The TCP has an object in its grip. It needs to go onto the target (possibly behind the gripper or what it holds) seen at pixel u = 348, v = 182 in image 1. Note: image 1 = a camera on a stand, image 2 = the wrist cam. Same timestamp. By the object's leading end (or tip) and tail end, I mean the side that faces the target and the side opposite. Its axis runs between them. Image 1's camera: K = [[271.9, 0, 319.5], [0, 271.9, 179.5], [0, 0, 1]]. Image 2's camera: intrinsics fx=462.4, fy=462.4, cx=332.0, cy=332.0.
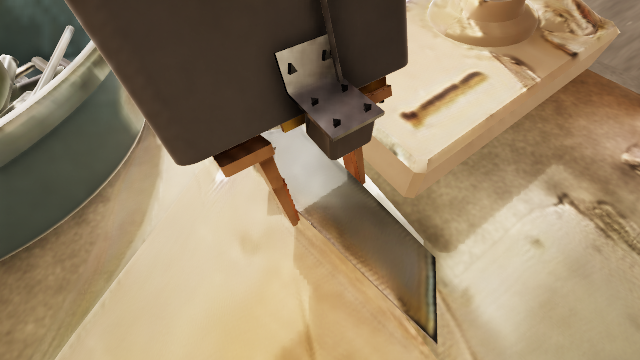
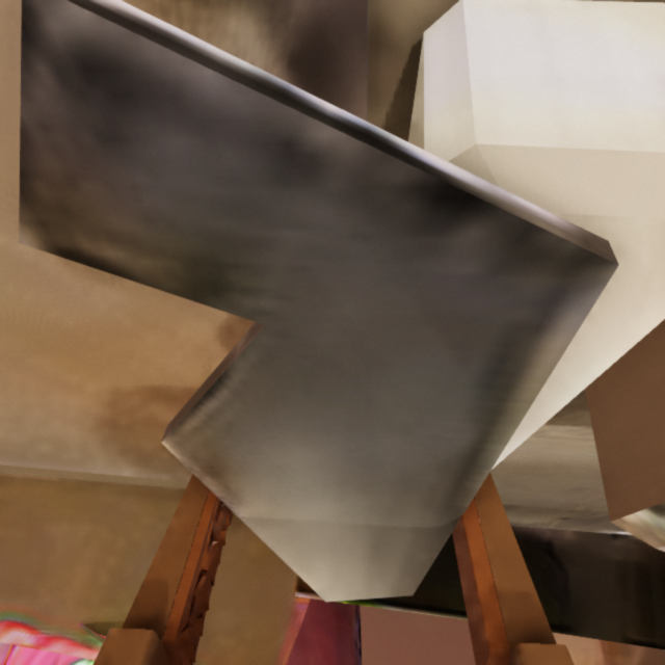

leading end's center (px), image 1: [327, 201]
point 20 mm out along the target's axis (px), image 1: [348, 167]
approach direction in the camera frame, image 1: [0.06, 0.52, 0.85]
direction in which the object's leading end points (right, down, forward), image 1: [0.13, 0.63, 0.77]
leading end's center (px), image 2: [330, 513]
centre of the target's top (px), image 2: [459, 436]
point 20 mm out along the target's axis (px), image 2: [464, 536]
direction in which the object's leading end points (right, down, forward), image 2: [0.09, -0.78, 0.62]
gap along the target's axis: 16.2 mm
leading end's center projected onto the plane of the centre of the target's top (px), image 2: [336, 442]
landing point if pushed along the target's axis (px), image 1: [328, 211]
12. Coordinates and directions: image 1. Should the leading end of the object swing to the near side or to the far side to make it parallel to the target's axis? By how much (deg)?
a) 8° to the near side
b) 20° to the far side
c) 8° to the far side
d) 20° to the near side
c
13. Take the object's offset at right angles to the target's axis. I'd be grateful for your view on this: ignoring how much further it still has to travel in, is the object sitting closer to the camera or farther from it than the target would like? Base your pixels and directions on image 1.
closer
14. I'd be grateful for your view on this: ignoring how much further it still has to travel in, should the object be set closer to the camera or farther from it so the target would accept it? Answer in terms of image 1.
farther
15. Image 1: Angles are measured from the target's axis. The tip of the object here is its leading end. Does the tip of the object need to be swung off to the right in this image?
No.
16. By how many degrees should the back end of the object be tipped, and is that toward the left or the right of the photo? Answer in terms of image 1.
4°, toward the right.
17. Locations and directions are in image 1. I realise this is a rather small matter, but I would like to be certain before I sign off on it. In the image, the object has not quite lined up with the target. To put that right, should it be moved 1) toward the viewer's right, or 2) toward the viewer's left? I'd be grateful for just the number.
1
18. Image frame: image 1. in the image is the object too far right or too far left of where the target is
too far left
